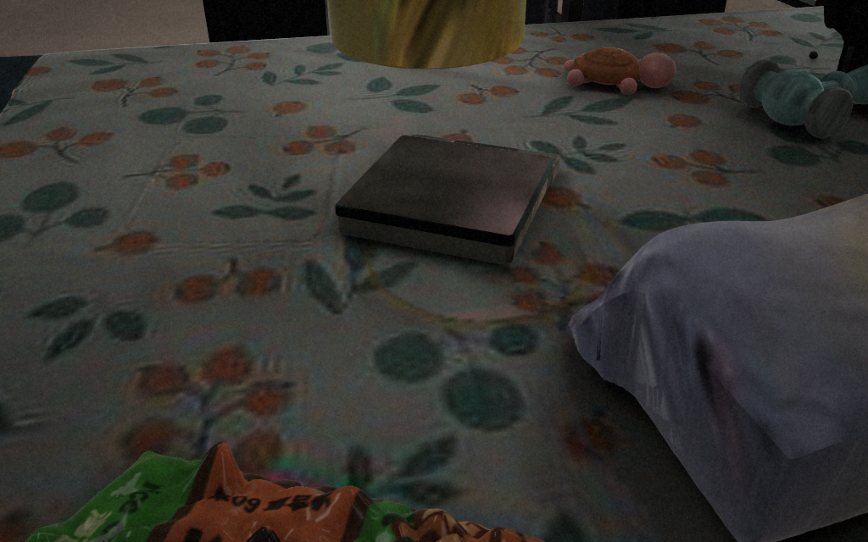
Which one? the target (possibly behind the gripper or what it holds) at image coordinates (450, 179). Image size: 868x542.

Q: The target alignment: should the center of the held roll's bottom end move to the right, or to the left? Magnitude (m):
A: right, 0.012 m
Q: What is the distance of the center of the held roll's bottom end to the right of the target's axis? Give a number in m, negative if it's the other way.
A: -0.012
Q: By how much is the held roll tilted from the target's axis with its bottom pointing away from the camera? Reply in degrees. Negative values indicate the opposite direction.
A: 1
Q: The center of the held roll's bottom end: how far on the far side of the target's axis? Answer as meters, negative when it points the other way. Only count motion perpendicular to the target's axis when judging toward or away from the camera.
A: 0.021
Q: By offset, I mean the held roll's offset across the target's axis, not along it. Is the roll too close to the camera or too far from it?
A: Too far
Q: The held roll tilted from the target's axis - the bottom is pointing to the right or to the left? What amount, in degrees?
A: 0°
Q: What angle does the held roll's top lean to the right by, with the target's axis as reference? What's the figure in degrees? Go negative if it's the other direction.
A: 0
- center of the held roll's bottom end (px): [427, 36]
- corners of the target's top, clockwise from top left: [400, 133], [555, 155], [514, 237], [331, 205]
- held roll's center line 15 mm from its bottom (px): [427, 7]
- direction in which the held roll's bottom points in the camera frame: [0.01, 0.82, 0.57]
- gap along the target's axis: 0.073 m
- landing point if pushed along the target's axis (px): [428, 162]
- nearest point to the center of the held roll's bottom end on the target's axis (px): [452, 48]
